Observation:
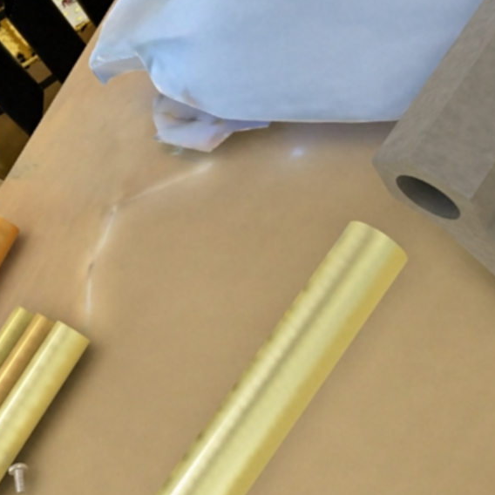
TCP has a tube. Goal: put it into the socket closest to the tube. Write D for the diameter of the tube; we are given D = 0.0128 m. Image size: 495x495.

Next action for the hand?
Move the tube 3.0 mm right and 4.5 mm farther from the camera. Then slide it straight in.

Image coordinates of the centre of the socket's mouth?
[427, 197]

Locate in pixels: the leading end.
[378, 241]

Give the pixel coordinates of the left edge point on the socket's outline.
[396, 177]

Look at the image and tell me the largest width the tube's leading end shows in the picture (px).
69

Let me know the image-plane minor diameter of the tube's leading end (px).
19

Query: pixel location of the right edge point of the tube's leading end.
[407, 261]

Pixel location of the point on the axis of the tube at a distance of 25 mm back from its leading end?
[302, 349]

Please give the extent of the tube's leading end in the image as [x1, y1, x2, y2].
[349, 221, 407, 262]

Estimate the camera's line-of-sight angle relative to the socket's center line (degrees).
71

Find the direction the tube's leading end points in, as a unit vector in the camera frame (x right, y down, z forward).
[0.59, -0.79, 0.17]

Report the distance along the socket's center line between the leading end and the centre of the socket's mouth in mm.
14.1 mm

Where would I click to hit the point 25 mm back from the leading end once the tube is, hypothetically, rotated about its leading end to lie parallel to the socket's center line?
[303, 350]

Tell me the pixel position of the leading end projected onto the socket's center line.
[388, 255]

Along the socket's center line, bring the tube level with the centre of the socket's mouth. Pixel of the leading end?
[418, 182]
